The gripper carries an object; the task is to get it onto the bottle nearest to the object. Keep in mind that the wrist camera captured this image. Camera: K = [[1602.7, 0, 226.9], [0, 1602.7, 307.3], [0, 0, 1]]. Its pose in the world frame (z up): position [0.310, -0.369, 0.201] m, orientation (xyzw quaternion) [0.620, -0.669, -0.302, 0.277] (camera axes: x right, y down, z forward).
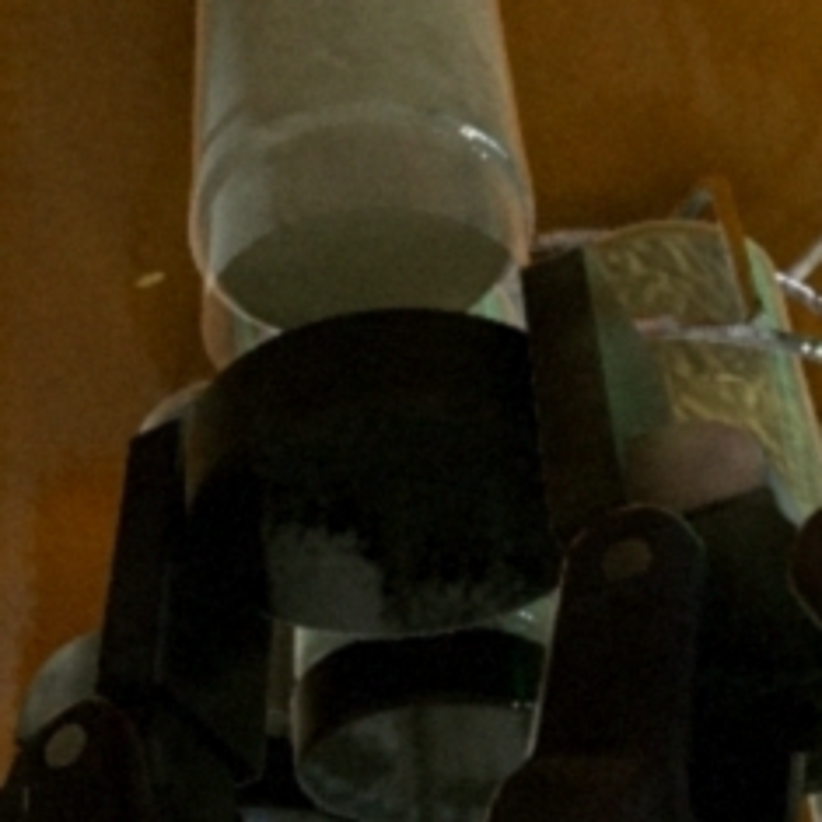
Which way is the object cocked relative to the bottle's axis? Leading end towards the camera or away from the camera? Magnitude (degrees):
0 deg
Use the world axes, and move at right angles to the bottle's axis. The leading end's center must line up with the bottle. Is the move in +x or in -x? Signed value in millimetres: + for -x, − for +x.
3
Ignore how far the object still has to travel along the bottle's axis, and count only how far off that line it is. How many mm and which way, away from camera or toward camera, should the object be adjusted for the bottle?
3 mm away from the camera.
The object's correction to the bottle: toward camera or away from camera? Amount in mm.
Away from camera, 3 mm.
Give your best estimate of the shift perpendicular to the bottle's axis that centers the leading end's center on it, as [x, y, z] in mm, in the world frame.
[-2.8, 1.4, 0.0]
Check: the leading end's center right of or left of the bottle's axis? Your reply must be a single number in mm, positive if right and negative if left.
2
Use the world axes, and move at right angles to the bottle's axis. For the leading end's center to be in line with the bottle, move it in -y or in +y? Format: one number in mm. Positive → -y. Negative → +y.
-1
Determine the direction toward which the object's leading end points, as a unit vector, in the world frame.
[0.00, 0.01, -1.00]
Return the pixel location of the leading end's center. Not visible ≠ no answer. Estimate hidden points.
(389, 440)
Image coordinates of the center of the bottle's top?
(362, 247)
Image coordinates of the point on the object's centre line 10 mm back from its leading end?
(396, 515)
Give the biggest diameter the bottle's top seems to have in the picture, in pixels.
300
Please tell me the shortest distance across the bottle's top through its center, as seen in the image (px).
206
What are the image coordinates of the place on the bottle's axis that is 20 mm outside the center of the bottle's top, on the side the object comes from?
(371, 370)
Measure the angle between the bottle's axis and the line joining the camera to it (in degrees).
46
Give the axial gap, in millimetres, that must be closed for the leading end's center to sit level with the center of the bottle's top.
32 mm
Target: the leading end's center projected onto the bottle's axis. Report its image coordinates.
(377, 455)
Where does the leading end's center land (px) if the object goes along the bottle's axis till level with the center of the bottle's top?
(373, 231)
